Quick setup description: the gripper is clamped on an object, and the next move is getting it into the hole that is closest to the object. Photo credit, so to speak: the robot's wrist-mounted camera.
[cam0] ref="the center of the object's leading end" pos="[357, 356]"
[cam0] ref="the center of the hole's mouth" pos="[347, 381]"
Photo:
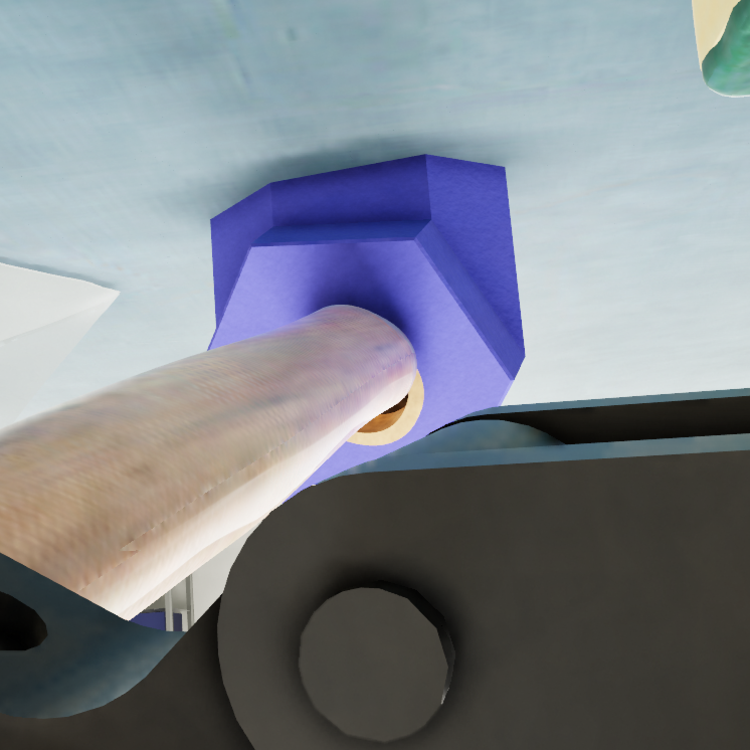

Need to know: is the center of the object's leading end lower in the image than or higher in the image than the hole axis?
higher

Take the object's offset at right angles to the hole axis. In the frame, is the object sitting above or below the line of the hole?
Above

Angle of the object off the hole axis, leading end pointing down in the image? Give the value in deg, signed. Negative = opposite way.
13

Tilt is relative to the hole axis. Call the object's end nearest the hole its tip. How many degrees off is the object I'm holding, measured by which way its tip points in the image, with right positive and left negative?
-4°

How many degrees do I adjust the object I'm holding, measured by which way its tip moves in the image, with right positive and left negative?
4°
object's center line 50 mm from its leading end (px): [306, 386]
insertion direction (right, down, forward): [0.28, -0.34, 0.90]
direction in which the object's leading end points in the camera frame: [0.21, -0.11, 0.97]
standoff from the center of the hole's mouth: 2.3 mm
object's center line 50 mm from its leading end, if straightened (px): [286, 445]
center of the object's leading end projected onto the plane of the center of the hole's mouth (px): [360, 353]
